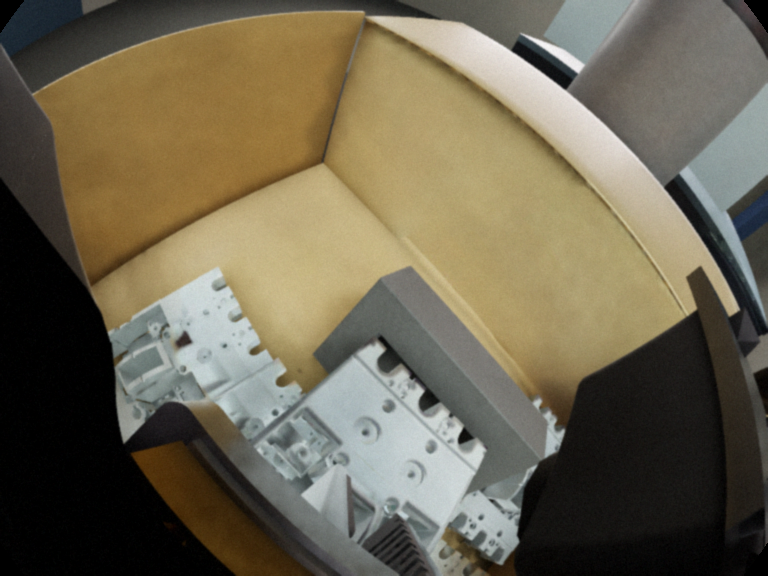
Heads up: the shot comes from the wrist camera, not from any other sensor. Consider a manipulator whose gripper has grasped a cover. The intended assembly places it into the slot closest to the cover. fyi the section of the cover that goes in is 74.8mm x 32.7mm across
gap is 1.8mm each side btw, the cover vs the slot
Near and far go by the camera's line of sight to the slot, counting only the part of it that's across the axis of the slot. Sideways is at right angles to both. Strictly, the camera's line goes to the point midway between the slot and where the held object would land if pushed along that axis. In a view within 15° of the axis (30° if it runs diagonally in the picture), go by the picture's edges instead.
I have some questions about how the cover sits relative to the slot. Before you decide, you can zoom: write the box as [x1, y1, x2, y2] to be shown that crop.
[310, 270, 580, 540]
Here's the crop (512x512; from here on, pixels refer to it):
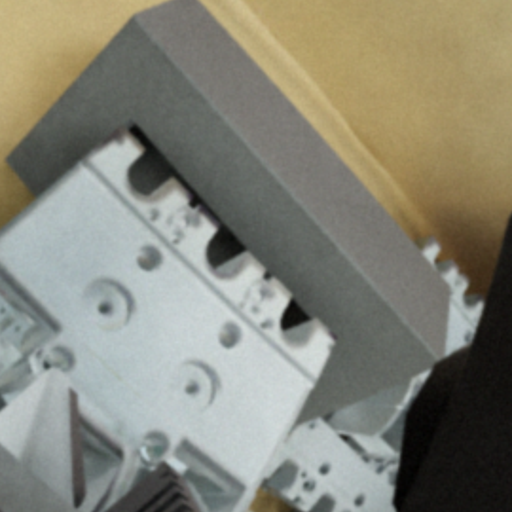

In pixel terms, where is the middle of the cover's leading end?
[195, 260]

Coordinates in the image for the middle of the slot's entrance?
[184, 256]

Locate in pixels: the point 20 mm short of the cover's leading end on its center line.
[154, 314]

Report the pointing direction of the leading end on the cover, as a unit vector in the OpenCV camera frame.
[0.54, -0.38, 0.75]

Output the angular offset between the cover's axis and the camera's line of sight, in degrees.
53

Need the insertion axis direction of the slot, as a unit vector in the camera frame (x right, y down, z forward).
[0.47, -0.22, 0.86]

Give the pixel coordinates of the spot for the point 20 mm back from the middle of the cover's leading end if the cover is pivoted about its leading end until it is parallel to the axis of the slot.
[160, 305]

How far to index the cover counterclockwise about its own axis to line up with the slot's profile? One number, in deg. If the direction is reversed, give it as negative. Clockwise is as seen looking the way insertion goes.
-1

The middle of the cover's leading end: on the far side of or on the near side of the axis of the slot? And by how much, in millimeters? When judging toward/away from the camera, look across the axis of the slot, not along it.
14 mm to the near side

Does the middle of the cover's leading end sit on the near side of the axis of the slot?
yes

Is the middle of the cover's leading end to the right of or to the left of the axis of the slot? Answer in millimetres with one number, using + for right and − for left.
3

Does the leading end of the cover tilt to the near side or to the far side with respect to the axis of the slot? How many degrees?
12° to the near side

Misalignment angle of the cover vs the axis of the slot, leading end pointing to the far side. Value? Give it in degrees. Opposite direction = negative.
-12
